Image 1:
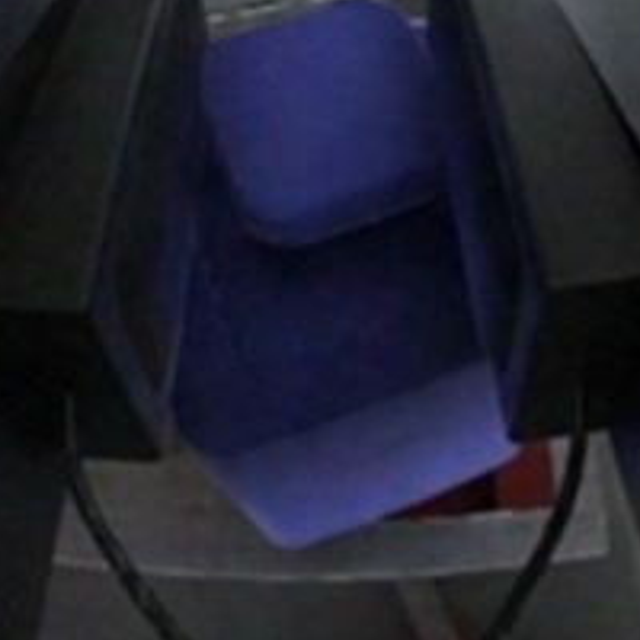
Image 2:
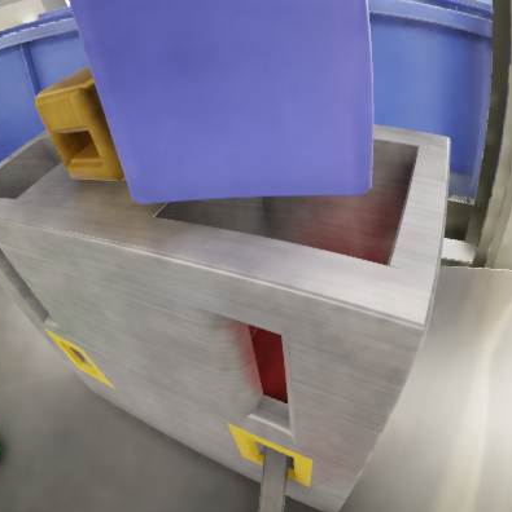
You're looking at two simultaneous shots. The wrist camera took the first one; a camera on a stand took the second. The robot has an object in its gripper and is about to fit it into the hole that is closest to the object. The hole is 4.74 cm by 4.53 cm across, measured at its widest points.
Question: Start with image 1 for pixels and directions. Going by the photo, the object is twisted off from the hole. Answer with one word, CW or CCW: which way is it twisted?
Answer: CCW
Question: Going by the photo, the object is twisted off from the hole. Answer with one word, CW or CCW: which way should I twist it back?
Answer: CW
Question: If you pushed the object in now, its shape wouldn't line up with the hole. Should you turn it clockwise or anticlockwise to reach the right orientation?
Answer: Turn it clockwise.
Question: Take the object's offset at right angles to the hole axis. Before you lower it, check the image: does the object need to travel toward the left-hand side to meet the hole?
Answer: No
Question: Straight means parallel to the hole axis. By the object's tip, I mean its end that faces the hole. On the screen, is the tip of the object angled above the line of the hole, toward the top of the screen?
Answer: No
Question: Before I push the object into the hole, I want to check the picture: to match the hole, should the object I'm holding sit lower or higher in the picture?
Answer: higher
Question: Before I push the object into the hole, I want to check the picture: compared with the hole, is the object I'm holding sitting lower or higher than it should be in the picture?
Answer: lower
